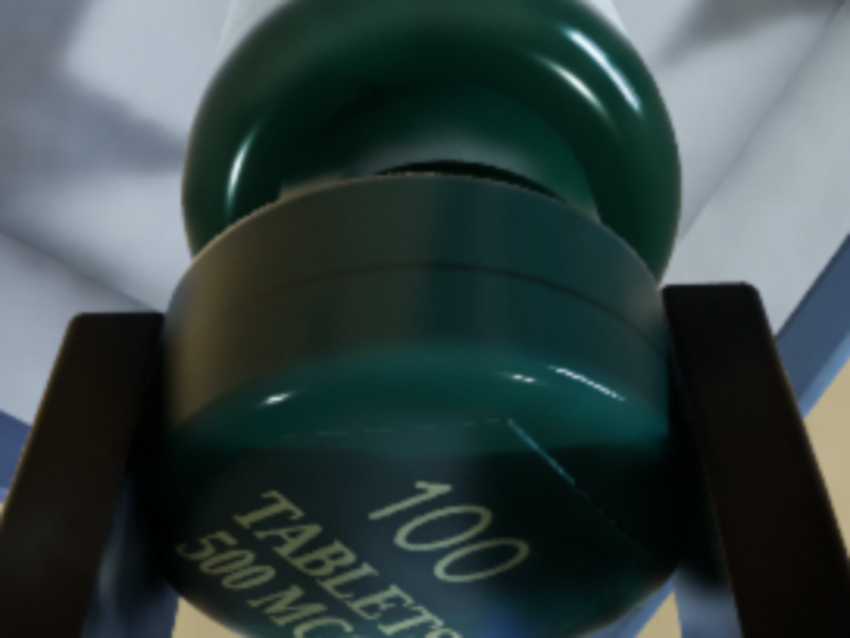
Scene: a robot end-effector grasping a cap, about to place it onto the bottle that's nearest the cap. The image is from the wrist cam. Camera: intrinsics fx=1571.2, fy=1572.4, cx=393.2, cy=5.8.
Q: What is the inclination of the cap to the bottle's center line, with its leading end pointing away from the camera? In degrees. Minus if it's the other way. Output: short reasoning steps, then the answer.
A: If it were straight, the cap would be seen about 29° from end-on
It's seen about 52° from end-on
Its back end leans 52 - 29 = 23° farther from the camera, so its leading end points closer to the camera
Answer: -23
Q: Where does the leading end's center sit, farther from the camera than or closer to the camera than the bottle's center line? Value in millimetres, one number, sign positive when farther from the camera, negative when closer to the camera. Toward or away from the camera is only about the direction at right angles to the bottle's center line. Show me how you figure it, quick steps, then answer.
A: Leading end at x=415, y=341, bottle at x=443, y=329
Gap along the axis ≈ 8.8 mm
Pushed straight on, it lands at x=412, y=289
Its miss has a component of 41.9 px closer to the camera
Scale that way ≈ 10.62 px/mm
Offset = 41.9 / 10.62 = 3.9 mm
Answer: -3.9
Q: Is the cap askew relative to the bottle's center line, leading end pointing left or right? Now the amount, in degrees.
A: right, 2°
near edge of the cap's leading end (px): x=397, y=166
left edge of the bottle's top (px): x=260, y=341
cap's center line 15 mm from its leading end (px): x=419, y=510
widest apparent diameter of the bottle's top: 365 px
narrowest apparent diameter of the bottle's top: 326 px
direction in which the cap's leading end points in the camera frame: [-0.01, -0.64, 0.76]
